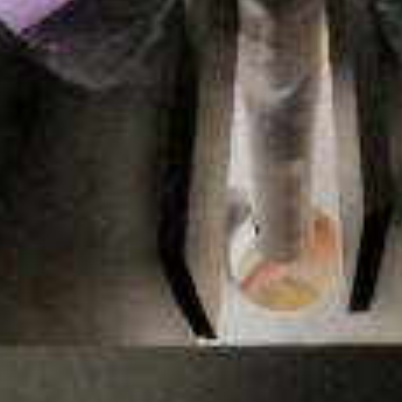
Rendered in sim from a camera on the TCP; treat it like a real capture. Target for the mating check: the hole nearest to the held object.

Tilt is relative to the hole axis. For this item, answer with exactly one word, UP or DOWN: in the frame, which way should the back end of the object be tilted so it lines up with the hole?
DOWN
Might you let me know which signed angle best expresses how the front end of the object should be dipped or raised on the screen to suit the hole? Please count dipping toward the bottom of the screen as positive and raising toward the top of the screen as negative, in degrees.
-7°
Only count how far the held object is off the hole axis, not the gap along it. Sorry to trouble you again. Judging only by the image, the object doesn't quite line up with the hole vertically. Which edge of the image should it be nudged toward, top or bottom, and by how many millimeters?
Bottom, 2 mm
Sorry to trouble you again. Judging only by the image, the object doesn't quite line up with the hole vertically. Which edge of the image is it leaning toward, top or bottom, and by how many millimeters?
Top, 2 mm
